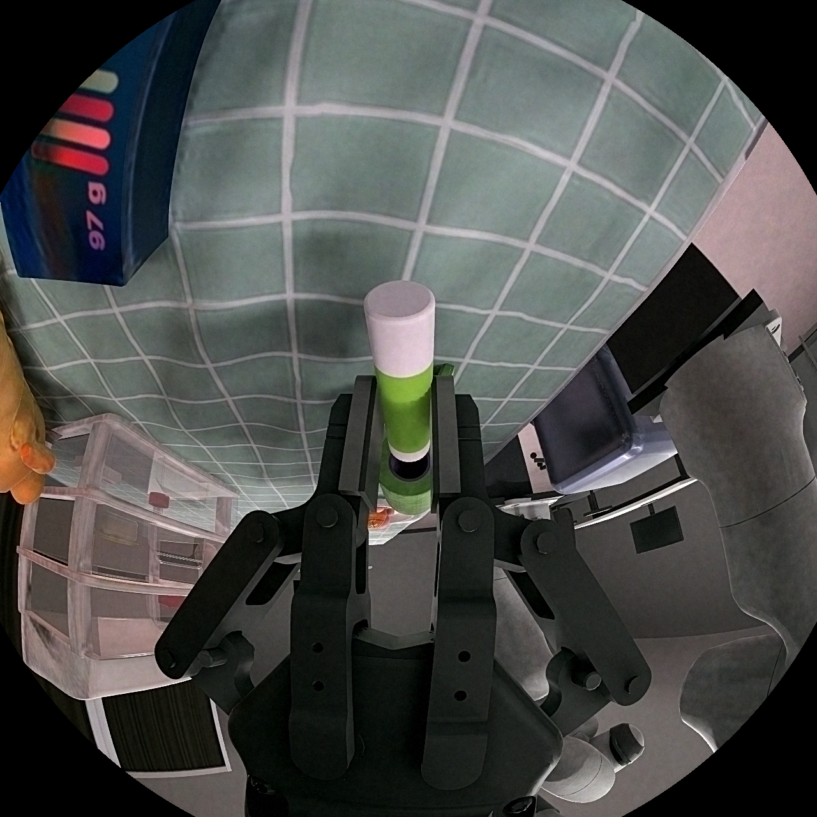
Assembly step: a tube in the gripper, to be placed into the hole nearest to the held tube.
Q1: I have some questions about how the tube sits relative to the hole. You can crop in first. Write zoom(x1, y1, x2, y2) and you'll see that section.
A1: zoom(320, 340, 500, 520)
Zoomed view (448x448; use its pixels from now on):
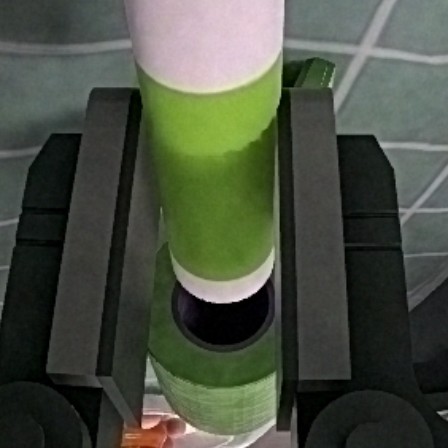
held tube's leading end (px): (223, 259)
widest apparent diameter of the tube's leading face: 102 px
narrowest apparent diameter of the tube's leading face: 89 px
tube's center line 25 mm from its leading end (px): (216, 171)
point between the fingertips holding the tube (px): (214, 174)
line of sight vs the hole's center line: 20°
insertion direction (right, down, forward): [0.02, 0.49, 0.87]
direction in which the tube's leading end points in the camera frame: [0.04, 0.57, 0.82]
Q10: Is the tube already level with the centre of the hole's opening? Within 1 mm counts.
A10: no
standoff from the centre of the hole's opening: 25.7 mm
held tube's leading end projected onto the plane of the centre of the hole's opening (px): (225, 311)
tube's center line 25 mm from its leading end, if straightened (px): (219, 185)
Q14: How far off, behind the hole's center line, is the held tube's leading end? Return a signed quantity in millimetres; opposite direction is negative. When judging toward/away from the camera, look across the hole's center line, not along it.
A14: -2.0
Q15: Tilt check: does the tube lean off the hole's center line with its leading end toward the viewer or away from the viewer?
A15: toward
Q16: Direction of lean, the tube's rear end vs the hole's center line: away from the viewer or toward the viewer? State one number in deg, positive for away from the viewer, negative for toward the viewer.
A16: 5
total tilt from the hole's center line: 5°
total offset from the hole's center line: 2.0 mm
